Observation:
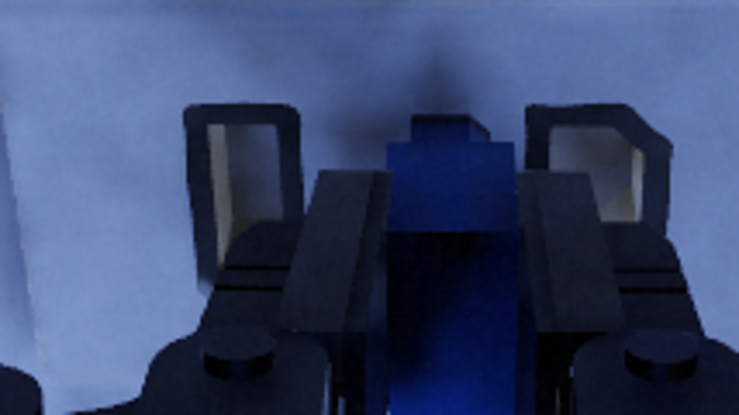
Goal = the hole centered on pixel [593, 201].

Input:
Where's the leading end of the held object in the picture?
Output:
(452, 186)
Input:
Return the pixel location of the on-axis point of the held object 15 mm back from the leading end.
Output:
(451, 263)
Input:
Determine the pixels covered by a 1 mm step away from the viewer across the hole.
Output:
7.8
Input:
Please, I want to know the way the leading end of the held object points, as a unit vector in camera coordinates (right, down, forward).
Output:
[-0.02, -0.40, 0.92]
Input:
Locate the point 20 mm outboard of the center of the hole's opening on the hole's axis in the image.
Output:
(605, 319)
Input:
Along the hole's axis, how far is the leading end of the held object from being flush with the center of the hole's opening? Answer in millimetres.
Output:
3.2 mm
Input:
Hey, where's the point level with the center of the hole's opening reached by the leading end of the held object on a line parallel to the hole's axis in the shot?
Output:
(452, 169)
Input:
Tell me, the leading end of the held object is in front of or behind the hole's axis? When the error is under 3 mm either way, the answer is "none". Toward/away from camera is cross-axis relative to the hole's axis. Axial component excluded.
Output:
In front
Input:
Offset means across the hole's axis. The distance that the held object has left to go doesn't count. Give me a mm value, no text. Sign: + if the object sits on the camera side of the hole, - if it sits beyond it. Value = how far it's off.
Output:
4.6
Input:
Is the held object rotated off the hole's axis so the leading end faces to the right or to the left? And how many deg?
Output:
1° left
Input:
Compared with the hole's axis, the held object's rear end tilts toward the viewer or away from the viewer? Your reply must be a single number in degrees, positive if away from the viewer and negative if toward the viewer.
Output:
-5
